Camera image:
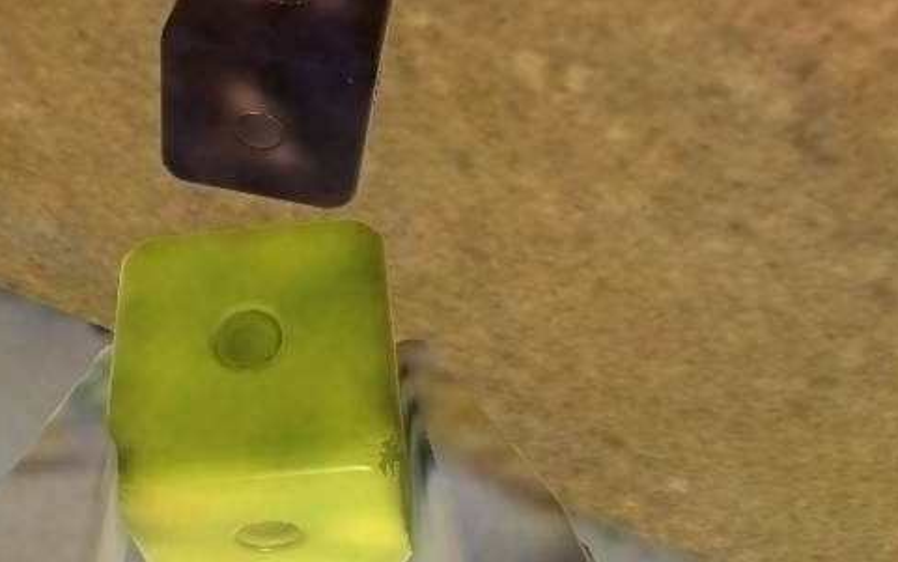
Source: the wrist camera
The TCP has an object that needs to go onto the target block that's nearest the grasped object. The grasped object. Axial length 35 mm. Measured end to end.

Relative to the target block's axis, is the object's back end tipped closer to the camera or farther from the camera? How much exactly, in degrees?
farther, 2 degrees

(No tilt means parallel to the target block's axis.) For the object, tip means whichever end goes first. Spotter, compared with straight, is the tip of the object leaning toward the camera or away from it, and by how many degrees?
Toward the camera, 2°

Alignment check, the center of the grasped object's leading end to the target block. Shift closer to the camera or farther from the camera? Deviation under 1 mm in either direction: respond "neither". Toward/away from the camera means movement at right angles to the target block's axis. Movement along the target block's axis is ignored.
farther

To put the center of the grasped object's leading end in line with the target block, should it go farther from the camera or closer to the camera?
farther

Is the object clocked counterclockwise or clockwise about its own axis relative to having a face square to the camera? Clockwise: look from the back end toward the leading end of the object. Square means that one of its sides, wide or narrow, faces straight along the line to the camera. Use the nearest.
counterclockwise

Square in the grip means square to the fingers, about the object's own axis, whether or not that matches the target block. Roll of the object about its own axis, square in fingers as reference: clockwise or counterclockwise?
counterclockwise

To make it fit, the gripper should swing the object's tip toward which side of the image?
Right

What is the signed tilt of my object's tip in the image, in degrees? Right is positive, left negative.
-13°

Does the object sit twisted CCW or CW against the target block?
It sits twisted 11° CCW.

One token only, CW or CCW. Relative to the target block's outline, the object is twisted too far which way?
CCW

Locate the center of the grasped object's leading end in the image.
[267, 290]

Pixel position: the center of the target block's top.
[258, 133]

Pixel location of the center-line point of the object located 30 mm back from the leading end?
[268, 493]

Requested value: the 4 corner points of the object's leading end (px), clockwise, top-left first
[122, 233], [377, 208], [392, 339], [173, 359]

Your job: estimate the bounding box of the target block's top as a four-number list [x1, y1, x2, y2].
[159, 37, 370, 218]

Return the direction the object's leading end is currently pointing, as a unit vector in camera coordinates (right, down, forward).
[-0.05, -0.72, 0.70]

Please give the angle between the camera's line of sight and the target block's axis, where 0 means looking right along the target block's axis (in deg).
47 degrees

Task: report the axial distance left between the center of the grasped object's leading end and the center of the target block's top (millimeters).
31.5 mm

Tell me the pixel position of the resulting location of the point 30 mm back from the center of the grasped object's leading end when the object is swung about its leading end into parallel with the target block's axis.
[216, 481]

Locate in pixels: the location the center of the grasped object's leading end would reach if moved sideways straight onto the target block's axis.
[211, 282]

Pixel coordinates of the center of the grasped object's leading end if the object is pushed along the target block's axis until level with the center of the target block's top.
[307, 138]
